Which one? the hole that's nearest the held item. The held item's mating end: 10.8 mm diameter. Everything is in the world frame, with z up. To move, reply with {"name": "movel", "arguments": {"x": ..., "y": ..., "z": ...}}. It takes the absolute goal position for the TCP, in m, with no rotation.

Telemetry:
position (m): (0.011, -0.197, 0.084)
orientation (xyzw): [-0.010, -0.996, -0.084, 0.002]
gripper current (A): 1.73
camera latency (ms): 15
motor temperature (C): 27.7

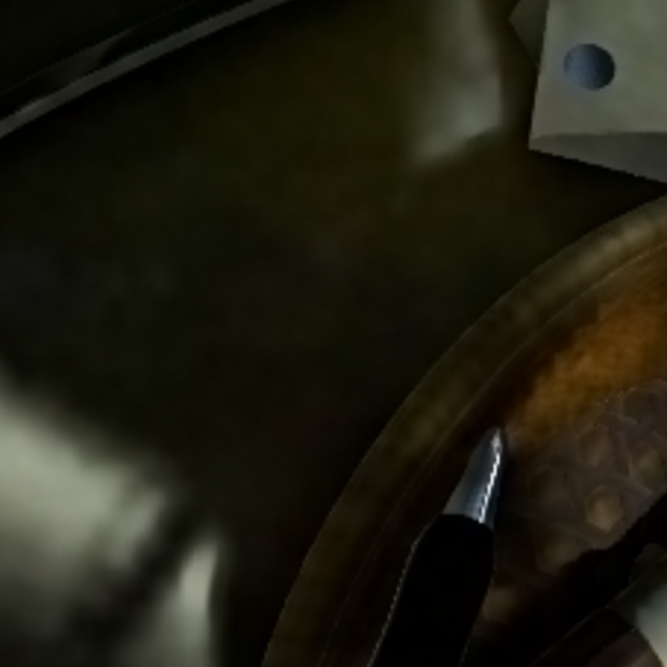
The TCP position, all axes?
(0.011, -0.197, 0.084)
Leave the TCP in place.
{"name": "movel", "arguments": {"x": 0.011, "y": -0.197, "z": 0.084}}
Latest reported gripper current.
1.73 A
